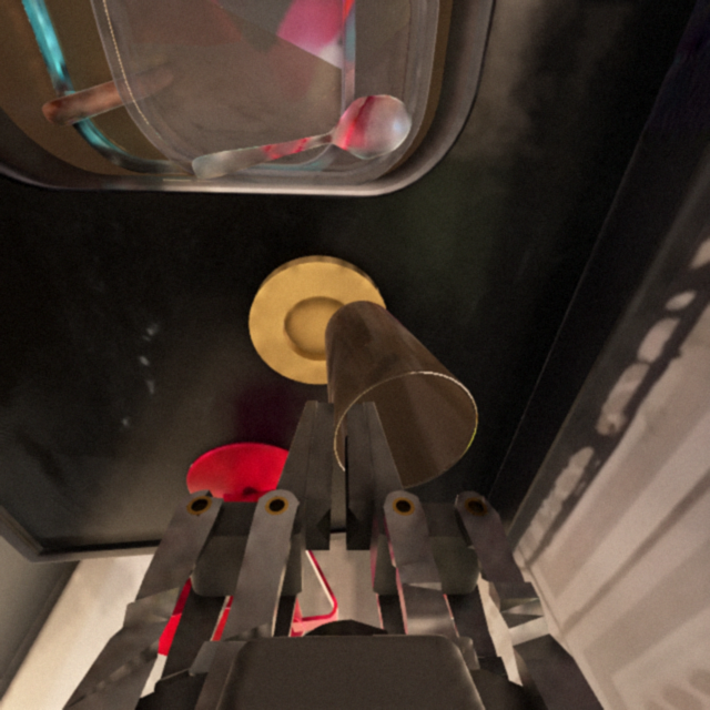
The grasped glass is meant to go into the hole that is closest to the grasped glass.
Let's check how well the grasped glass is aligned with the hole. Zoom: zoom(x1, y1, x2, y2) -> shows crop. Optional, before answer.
zoom(180, 230, 460, 510)
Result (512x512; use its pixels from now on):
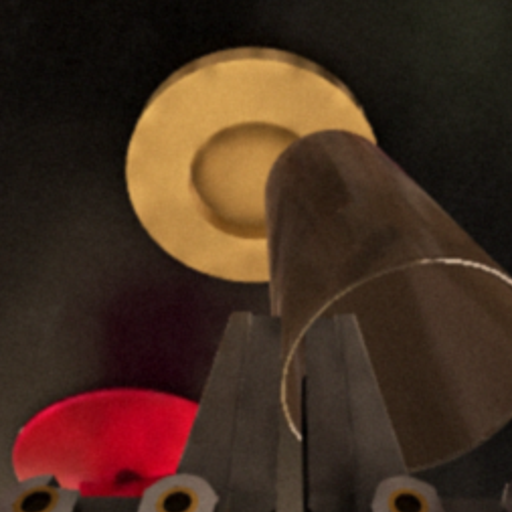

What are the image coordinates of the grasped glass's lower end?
[328, 189]

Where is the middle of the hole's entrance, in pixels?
[256, 184]

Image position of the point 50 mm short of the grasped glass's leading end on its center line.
[356, 251]

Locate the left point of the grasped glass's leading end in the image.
[265, 199]

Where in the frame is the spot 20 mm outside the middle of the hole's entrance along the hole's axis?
[256, 210]

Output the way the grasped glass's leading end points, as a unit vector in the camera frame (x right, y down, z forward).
[-0.17, -0.45, 0.88]

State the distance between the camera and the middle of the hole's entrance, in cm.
24.3 cm

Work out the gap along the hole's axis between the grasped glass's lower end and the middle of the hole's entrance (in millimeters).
4.8 mm

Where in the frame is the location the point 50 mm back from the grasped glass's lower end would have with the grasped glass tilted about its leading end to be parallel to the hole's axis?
[344, 266]

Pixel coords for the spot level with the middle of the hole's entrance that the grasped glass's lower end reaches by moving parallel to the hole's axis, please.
[327, 184]

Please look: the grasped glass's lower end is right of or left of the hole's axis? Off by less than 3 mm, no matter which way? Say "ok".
Right

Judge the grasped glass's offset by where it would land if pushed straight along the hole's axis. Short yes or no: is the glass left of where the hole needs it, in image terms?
No

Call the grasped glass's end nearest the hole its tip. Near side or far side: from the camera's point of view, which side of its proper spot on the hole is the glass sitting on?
Far side

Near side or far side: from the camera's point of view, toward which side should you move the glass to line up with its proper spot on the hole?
Near side

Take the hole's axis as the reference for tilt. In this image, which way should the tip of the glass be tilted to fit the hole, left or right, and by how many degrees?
Right, 5 degrees

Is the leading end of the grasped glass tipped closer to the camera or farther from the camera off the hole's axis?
Farther

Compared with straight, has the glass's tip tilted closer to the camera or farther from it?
Farther from the camera.
